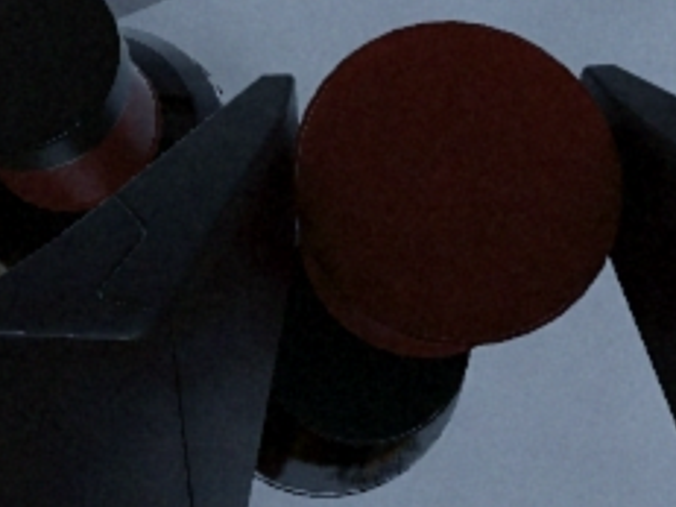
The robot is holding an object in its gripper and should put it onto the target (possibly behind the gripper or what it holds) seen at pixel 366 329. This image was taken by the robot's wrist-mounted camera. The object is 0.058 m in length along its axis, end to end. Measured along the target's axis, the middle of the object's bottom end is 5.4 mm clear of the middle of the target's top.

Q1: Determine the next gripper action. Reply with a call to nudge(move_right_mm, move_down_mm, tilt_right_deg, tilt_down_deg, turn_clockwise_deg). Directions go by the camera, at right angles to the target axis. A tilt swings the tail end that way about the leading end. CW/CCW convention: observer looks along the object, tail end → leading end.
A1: nudge(-8.1, 14.7, 6, -2, 0)
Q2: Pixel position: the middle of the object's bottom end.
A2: [422, 227]
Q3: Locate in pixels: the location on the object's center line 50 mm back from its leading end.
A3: [457, 186]
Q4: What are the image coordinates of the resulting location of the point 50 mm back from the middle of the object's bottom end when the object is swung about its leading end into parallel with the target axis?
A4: [502, 167]
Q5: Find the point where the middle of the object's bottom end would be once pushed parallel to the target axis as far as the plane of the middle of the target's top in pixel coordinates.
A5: [417, 231]
